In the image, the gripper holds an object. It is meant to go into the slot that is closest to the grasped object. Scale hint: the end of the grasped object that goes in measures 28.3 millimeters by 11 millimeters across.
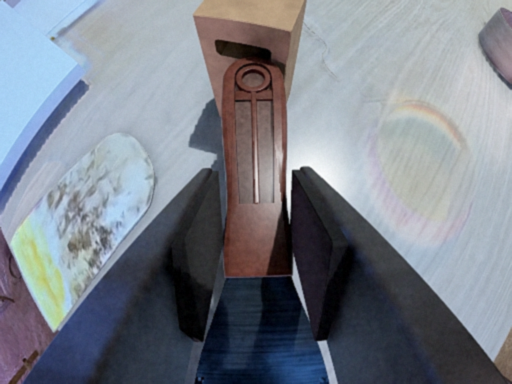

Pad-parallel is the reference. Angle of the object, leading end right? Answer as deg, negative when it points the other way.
0
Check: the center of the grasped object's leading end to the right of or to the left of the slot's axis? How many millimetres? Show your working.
Leading end at [252, 61], slot at [242, 51]
Gap along the axis ≈ 1.6 mm
Pushed straight in, it lands at [253, 59]
Its miss has a component of 13.4 px right
Scale that way ≈ 2.0 px/mm
Offset = 13.4 / 2.0 = 6.7 mm
So: right, 6.7 mm
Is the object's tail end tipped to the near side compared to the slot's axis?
yes
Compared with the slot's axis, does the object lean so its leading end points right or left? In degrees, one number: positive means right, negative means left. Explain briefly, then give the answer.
Leading end at [252, 61]
50 mm back along its center line: [254, 153]
If it were straight, that would be at [214, 148]
The difference has a component of 37.9 px right
At about 2.4 px/mm, that's 37.9 / 2.4 = 15.8 mm
Its tail end leans asin(15.8 / 50) = 18° that way, so its leading end points left
So: -18
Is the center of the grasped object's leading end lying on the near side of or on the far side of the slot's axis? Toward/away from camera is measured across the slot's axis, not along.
far side
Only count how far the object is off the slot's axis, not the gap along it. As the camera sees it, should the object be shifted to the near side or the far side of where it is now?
the near side
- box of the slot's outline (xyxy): [213, 38, 271, 66]
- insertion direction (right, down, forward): [0.31, -0.93, 0.22]
